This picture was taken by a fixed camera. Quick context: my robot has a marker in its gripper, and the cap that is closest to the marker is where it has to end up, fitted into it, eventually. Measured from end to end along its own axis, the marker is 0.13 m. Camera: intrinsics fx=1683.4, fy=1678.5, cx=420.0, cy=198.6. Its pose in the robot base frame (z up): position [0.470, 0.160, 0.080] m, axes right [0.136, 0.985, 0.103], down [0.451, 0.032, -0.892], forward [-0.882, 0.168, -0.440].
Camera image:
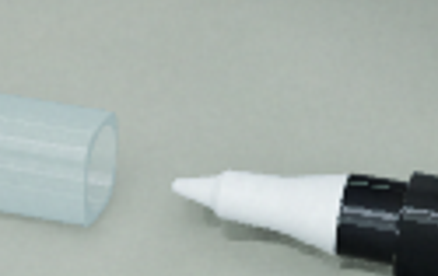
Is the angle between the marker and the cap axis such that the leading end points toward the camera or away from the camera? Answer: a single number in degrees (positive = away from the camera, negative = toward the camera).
-1

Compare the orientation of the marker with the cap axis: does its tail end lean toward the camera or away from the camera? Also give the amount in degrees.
away, 1°

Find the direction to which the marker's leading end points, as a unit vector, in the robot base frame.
[-0.27, -0.96, 0.02]

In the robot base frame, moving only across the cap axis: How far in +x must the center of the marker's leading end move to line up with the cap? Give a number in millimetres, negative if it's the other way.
-0.2

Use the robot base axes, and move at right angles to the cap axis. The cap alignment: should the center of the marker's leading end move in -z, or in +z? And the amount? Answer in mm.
+z, 0.4 mm

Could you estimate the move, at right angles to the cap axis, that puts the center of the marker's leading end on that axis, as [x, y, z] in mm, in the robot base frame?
[-0.2, 0.1, 0.4]

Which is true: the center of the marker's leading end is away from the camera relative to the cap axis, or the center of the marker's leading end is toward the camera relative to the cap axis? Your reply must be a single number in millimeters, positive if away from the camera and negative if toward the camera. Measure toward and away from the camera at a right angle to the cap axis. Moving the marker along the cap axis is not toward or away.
-0.1
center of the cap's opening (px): (101, 168)
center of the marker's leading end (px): (170, 184)
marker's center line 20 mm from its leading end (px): (369, 219)
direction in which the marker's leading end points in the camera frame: [-0.98, -0.17, 0.07]
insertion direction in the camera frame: [-0.98, -0.16, 0.09]
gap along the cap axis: 7.2 mm
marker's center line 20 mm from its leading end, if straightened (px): (368, 218)
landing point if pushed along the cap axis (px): (100, 172)
